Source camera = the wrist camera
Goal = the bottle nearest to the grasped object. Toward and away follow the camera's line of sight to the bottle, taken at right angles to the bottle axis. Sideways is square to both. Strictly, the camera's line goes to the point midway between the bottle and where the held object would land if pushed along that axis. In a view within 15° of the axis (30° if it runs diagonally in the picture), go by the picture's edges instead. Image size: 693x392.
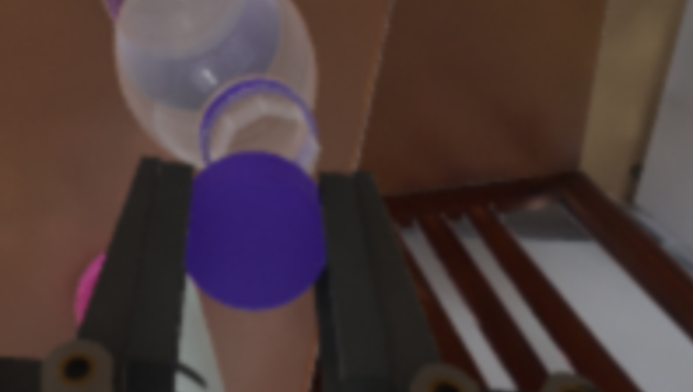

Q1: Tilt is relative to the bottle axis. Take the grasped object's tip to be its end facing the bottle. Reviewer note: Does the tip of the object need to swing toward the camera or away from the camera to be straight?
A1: The tip needs to swing 6° toward the camera.
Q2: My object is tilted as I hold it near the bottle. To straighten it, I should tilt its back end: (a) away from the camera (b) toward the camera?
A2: a
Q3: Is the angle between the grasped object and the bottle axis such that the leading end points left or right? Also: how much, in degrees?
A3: Right, 12°
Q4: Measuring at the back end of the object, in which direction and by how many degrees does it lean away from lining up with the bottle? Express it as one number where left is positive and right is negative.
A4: +12°
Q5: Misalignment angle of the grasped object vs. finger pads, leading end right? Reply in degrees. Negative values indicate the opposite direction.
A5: 0
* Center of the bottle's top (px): [269, 158]
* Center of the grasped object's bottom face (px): [253, 216]
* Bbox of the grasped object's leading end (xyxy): [181, 150, 325, 281]
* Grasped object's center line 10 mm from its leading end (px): [253, 242]
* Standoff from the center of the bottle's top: 21 mm
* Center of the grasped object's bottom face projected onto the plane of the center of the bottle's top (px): [232, 170]
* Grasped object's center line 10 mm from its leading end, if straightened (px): [264, 242]
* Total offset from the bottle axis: 10 mm
